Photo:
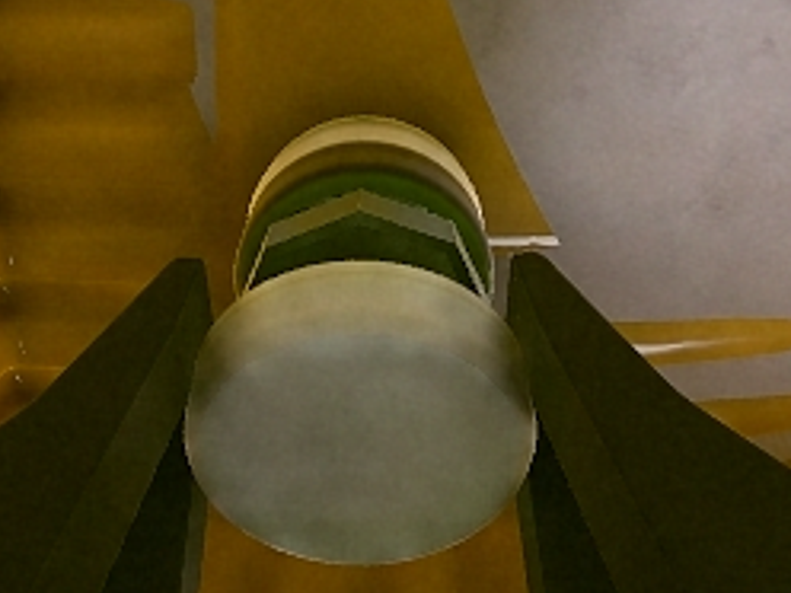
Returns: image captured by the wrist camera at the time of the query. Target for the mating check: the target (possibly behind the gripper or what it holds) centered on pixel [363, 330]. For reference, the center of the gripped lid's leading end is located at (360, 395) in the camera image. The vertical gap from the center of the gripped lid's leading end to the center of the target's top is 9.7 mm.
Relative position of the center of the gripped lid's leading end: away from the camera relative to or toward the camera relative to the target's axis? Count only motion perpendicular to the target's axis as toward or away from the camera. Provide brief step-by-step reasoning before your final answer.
Leading end at (360, 395), target at (363, 330)
Gap along the axis ≈ 9.7 mm
Pushed straight on, it lands at (361, 348)
Its miss has a component of 18.5 px away from the camera
Scale that way ≈ 8.16 px/mm
Offset = 18.5 / 8.16 = 2.3 mm
Final answer: Away

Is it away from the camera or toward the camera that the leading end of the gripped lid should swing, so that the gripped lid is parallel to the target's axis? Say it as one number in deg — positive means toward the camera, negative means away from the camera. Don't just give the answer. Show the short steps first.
If it were straight, the gripped lid would be seen about 32° from end-on
It's seen about 40° from end-on
Its back end leans 40 - 32 = 8° away from the camera, so its leading end points toward the camera
Final answer: -8

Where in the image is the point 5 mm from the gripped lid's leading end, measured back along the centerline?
(360, 429)

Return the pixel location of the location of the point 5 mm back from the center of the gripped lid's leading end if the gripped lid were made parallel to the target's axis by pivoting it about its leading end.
(360, 423)
